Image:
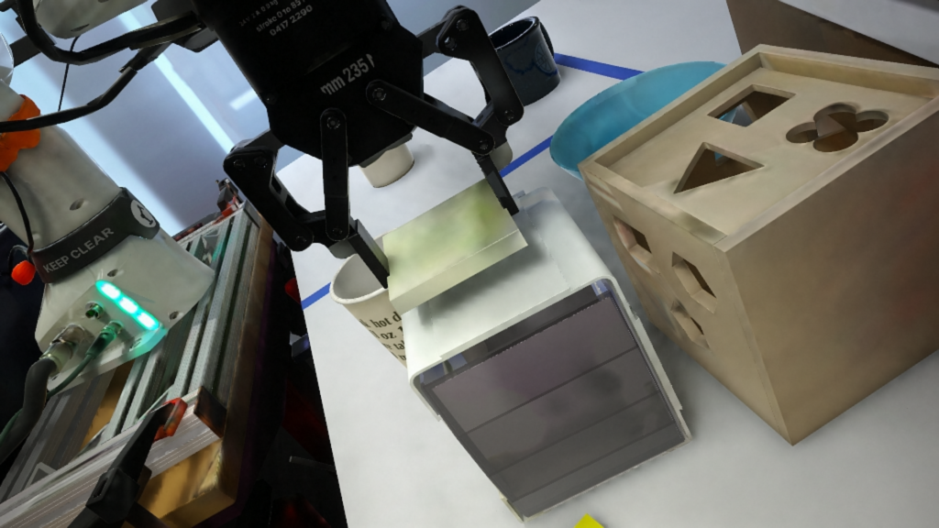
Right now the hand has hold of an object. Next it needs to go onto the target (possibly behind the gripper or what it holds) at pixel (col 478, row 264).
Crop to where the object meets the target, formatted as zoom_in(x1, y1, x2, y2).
zoom_in(320, 90, 670, 440)
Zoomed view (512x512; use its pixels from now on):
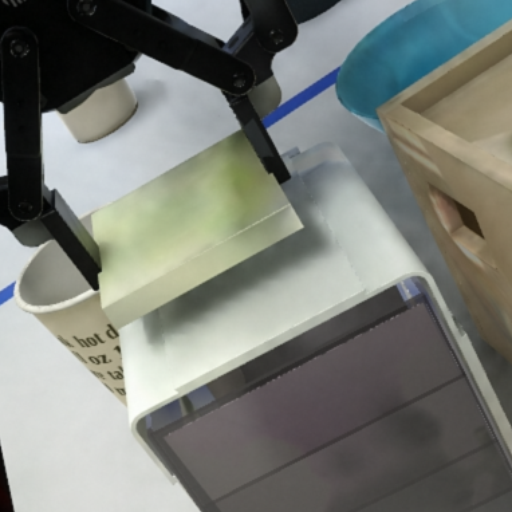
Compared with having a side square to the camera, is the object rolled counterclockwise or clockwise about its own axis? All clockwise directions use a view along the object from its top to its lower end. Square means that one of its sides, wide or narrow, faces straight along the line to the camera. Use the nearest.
Clockwise
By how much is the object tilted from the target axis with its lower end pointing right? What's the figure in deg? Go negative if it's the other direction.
1
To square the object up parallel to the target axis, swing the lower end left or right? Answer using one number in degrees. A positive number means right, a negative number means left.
-1
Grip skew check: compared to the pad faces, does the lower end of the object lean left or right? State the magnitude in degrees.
0°
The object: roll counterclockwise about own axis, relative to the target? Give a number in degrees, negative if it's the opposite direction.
1
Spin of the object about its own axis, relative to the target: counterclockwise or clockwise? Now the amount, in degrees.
Counterclockwise, 1°
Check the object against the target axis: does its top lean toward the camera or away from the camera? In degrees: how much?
Away, 1°
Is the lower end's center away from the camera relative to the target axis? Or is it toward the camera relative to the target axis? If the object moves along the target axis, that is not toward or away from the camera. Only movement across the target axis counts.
Away
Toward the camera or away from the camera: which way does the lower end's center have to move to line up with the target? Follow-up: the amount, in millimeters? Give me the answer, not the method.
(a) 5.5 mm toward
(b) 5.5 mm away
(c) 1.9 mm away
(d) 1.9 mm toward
a
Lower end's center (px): x=192, y=230
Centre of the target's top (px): x=232, y=256
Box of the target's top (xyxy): [133, 148, 367, 397]
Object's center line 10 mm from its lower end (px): x=179, y=210
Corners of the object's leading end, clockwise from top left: x=103, y=233, x=255, y=144, x=304, y=227, x=117, y=334
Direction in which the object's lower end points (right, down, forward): [0.48, 0.74, 0.48]
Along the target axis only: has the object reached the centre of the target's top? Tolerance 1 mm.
No
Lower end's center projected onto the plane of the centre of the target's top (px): x=211, y=260
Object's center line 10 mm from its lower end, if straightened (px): x=180, y=210
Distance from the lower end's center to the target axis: 9.4 mm
